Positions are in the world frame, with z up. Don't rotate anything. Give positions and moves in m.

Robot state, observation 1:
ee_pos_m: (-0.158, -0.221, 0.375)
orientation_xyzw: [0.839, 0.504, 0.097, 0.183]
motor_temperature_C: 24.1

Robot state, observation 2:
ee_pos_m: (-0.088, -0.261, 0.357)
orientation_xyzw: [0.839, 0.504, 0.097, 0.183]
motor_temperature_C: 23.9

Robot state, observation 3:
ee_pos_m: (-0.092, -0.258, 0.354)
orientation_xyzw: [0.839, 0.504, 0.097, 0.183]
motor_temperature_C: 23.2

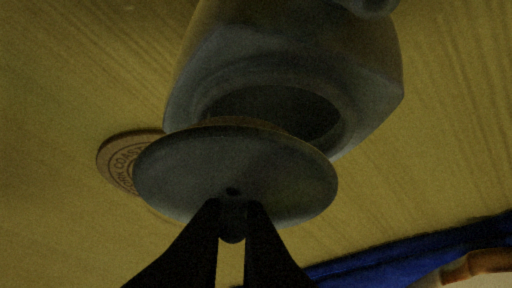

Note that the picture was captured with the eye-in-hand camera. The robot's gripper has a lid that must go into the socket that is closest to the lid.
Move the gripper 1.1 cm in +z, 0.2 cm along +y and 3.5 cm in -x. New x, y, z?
(-0.127, -0.256, 0.365)
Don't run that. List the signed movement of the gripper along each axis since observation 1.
(0.066, -0.037, -0.021)
